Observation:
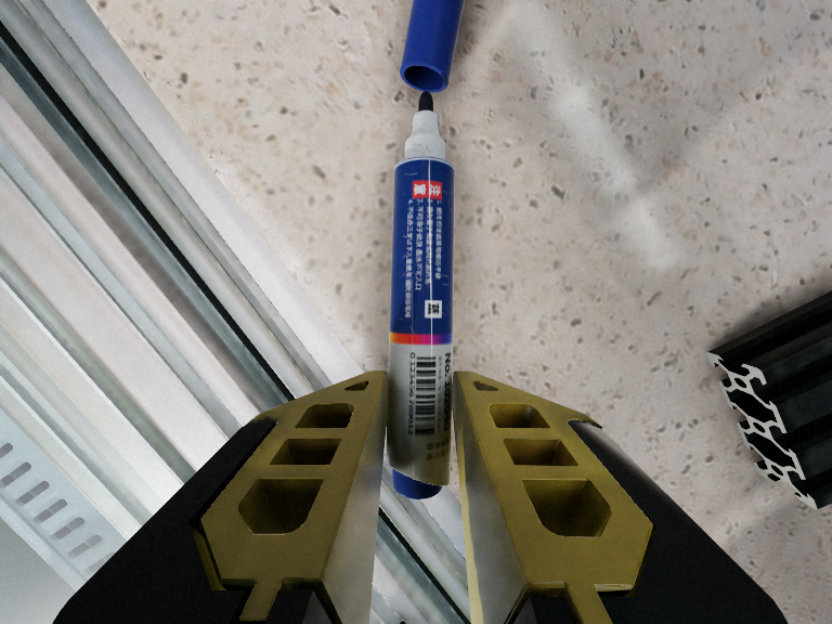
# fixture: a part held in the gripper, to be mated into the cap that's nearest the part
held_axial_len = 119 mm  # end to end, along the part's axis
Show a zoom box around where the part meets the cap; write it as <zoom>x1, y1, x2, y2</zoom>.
<zoom>340, 0, 540, 200</zoom>
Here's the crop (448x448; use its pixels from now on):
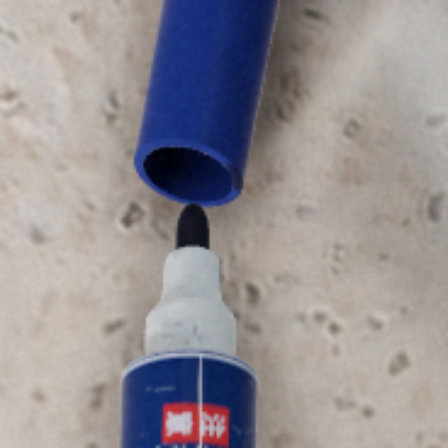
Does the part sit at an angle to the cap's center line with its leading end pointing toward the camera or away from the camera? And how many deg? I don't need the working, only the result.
10° away
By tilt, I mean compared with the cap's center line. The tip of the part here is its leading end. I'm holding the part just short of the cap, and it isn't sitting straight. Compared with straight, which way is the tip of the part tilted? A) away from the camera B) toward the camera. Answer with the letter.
A
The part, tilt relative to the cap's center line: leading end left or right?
left
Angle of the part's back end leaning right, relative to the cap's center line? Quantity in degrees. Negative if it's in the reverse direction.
+9
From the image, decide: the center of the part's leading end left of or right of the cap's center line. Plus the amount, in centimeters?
0.14 cm right
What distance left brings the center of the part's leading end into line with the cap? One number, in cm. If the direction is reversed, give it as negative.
+0.14
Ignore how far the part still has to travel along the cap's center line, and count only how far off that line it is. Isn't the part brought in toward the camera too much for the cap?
Yes
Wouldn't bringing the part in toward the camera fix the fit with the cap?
No
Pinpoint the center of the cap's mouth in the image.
(188, 176)
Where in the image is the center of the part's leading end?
(193, 205)
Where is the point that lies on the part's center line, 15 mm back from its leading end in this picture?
(190, 316)
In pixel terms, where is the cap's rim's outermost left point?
(144, 164)
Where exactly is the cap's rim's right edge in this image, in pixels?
(231, 188)
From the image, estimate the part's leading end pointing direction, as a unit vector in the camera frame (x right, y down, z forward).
[0.02, -1.00, 0.00]
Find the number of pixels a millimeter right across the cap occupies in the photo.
7.3
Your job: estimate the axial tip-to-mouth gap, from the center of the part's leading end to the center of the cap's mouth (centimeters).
0.53
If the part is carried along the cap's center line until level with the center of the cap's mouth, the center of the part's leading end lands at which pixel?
(201, 162)
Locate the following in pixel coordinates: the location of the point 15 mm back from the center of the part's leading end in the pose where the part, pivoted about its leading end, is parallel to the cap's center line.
(171, 322)
